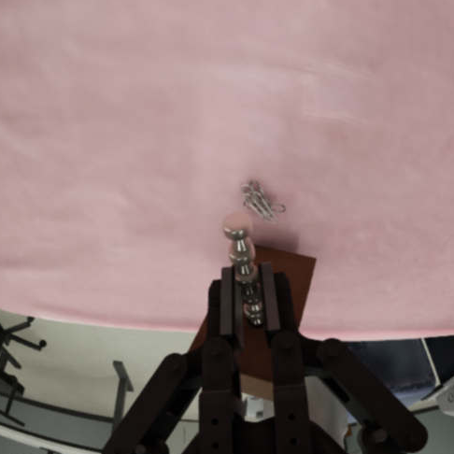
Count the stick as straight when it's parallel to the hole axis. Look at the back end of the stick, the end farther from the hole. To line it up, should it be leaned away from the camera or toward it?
Away
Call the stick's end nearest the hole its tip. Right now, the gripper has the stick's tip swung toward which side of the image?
Right
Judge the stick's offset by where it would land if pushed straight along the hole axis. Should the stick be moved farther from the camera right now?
Yes
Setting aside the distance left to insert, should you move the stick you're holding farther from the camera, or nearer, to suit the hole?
Farther
